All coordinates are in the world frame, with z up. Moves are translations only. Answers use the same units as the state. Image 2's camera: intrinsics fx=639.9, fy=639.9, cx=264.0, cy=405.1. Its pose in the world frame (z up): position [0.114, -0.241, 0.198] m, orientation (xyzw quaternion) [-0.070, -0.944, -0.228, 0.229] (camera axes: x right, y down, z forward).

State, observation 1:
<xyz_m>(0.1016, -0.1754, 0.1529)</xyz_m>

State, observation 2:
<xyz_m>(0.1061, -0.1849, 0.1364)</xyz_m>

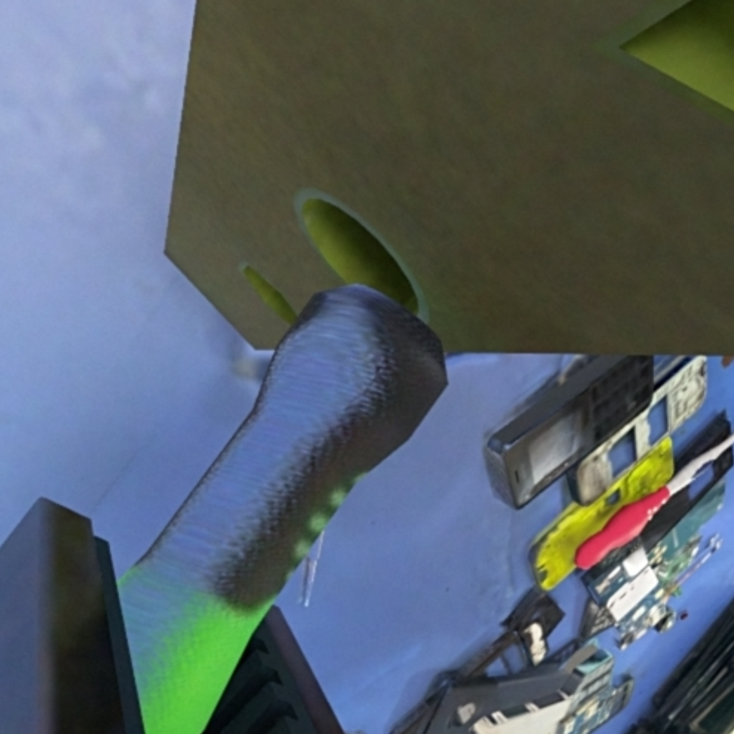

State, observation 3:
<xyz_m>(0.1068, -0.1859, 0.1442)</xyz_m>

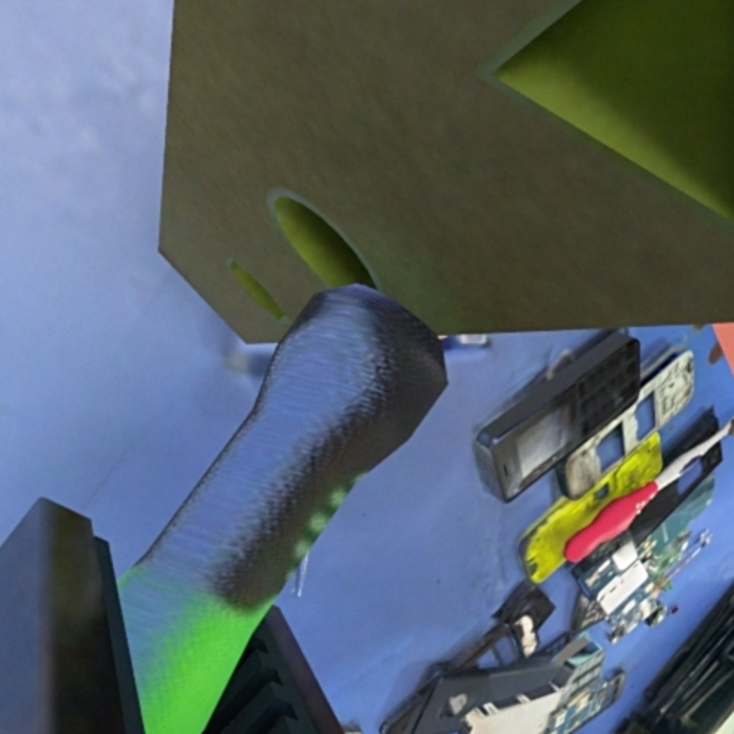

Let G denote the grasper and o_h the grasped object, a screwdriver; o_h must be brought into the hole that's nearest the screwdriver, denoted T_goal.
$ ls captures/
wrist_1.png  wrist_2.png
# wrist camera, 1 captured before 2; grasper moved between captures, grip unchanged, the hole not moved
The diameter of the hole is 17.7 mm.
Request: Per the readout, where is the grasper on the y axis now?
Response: -0.1859 m
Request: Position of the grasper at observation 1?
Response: (0.1016, -0.1754, 0.1529)
